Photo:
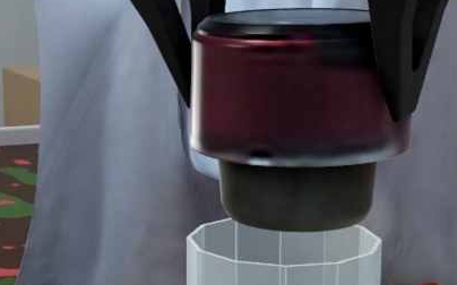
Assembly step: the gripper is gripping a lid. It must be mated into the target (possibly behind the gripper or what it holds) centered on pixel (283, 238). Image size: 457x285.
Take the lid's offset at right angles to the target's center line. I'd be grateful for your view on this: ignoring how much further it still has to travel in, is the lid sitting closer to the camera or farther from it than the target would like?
farther
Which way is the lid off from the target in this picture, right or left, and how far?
Right, 4 mm
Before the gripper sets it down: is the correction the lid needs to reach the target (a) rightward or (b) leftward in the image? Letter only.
b
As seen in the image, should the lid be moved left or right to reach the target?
Left
